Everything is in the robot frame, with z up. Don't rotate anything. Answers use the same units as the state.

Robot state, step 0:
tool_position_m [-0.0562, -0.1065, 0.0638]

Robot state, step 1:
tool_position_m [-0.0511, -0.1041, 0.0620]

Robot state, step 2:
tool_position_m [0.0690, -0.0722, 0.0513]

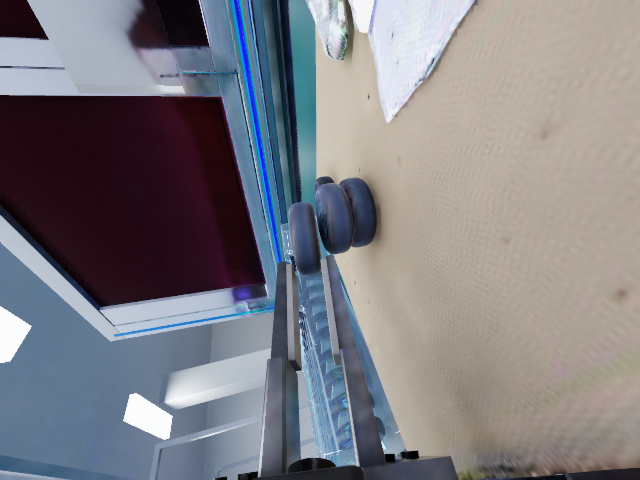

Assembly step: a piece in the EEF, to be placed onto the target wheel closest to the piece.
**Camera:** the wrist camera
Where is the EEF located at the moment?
[0.0690, -0.0722, 0.0513]
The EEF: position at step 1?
[-0.0511, -0.1041, 0.0620]
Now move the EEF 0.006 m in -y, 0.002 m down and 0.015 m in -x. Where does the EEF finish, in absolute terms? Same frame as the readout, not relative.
[0.0540, -0.0782, 0.0493]
